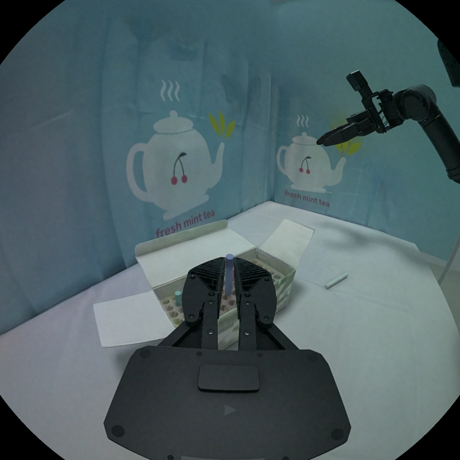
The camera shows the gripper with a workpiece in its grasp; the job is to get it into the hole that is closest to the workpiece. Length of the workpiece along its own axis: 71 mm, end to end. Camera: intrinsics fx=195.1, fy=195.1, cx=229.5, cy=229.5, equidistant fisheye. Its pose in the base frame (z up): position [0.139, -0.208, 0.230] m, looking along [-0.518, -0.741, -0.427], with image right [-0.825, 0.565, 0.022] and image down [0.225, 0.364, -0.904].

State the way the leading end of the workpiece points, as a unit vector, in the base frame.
[-0.15, -0.24, -0.96]

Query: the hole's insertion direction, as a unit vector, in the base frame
[0.00, 0.00, -1.00]

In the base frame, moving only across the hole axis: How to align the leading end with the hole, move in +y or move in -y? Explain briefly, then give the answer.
Move right ≈ -0.3 mm, along [-0.82, 0.57, 0.00]
Move away from the camera ≈ -3.8 mm, along [-0.57, -0.82, 0.00]
y: -0.3 × 0.57 + -3.8 × -0.82 = 2.9 mm
Answer: +y

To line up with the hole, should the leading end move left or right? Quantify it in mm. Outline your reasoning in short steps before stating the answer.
Leading end at (228, 292), hole at (227, 297)
Gap along the axis ≈ 4.5 mm
Pushed straight in, it lands at (228, 295)
Its miss has a component of 0.2 px right
Scale that way ≈ 0.8 px/mm
Offset = 0.2 / 0.8 = 0.2 mm
Answer: Left, 0.2 mm

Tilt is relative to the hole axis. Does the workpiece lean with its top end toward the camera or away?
toward

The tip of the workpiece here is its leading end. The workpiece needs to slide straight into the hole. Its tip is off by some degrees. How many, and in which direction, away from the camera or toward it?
17 degrees, away from the camera.
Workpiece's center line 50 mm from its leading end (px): (229, 269)
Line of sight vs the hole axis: 45°
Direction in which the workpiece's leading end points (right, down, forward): [-0.03, 0.74, 0.67]
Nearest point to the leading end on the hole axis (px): (228, 294)
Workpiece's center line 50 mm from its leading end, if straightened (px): (229, 259)
